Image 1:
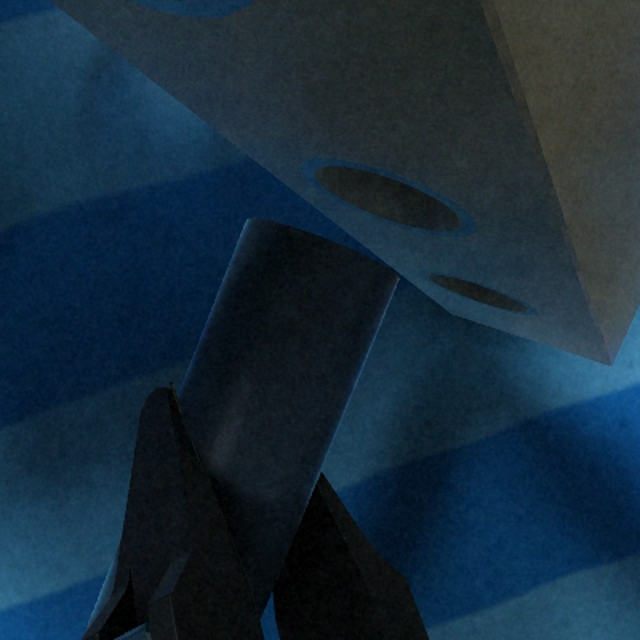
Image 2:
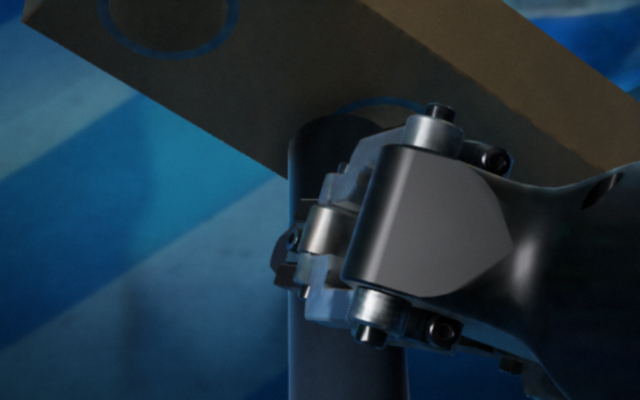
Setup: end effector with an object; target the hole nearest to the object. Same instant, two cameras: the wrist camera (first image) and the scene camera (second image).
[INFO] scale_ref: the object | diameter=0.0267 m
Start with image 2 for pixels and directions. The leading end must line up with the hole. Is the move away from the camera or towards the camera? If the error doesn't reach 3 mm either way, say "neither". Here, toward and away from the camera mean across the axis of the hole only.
away
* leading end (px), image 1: (321,250)
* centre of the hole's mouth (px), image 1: (385,200)
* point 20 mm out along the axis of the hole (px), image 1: (345,297)
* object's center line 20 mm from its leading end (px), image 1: (276,361)
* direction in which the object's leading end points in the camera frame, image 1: [0.37, -0.93, -0.04]
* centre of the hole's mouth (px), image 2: (381,143)
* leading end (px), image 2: (340,151)
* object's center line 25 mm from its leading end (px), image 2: (342,224)
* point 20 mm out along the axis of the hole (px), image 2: (383,197)
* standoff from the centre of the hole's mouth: 15.4 mm
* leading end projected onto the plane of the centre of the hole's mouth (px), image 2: (339,109)
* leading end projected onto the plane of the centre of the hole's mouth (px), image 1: (357,163)
